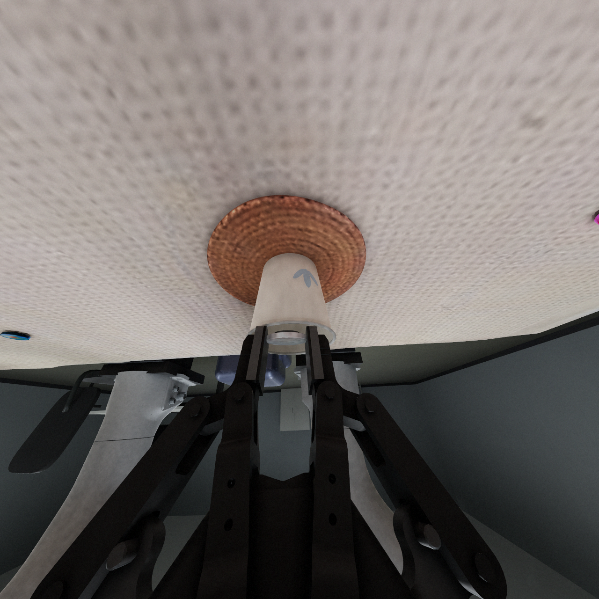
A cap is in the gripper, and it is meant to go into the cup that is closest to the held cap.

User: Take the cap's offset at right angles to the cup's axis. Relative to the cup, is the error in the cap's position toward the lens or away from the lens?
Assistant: Toward the lens

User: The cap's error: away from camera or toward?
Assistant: Toward the camera.

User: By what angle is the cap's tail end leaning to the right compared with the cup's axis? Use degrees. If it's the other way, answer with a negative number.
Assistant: 0

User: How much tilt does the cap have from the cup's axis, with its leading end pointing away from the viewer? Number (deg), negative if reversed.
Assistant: -9

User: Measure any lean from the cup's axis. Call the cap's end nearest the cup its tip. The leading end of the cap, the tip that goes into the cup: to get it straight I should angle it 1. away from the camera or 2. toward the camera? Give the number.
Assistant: 1

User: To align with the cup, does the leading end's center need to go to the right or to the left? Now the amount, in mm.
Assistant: 3.4 mm right

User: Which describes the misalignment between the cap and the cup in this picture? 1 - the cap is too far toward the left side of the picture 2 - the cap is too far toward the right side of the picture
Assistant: 1
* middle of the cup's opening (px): [291, 342]
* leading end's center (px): [286, 333]
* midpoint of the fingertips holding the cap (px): [286, 341]
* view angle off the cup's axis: 70°
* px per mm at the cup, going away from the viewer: 0.4
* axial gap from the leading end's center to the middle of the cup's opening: 2.4 mm
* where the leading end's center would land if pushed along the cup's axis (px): [286, 330]
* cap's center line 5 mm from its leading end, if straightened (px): [286, 340]
